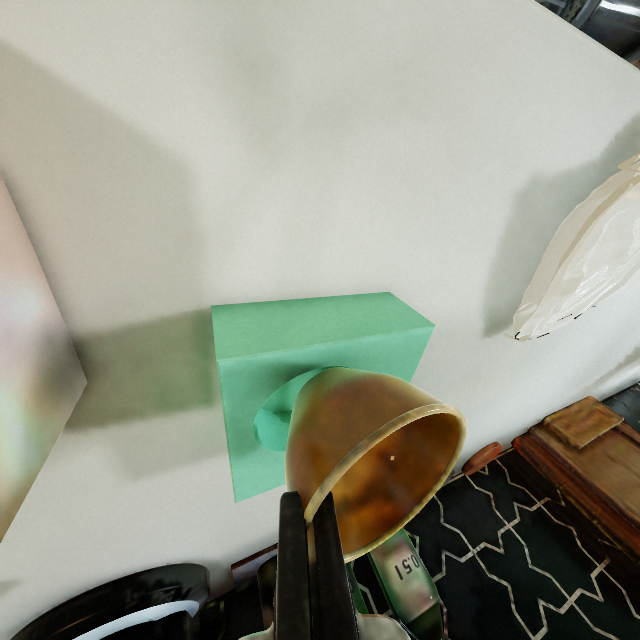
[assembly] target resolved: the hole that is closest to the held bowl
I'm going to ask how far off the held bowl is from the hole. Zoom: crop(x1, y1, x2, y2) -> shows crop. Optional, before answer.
crop(110, 230, 450, 570)
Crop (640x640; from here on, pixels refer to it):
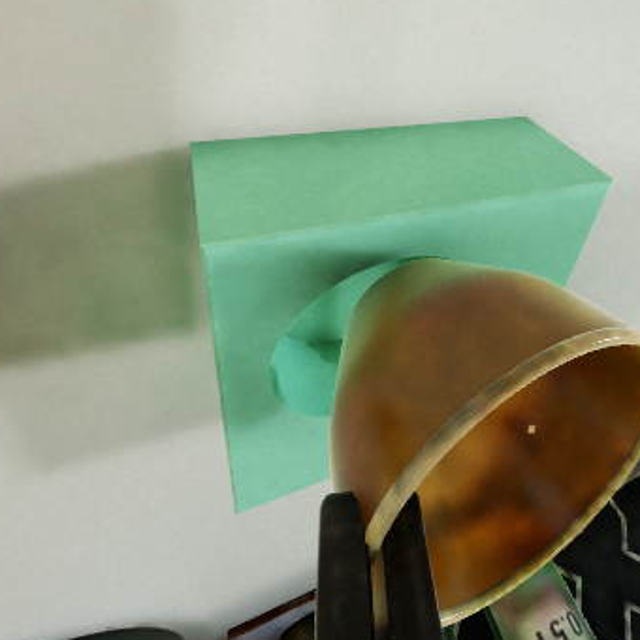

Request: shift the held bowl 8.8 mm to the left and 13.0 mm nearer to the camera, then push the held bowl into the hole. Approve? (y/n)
No. That move goes the wrong way. Swing the held bowl's rear end 7 degrees to the left and 6 degrees further from the camera, pivoting on its leading end. Move the held bowl 8.8 mm to the left and 13.0 mm further from the camera. Then push it straight in.

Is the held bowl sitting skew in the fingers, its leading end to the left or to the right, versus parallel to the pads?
Left
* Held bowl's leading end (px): [405, 313]
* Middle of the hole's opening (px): [385, 343]
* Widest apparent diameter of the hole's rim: 233 px
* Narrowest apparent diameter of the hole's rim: 130 px
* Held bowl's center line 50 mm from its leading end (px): [533, 485]
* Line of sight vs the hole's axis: 58 degrees
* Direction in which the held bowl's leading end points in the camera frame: [-0.46, -0.40, 0.80]
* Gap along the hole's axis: 3.2 mm
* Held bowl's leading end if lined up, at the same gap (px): [389, 352]
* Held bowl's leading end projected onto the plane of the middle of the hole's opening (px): [400, 304]
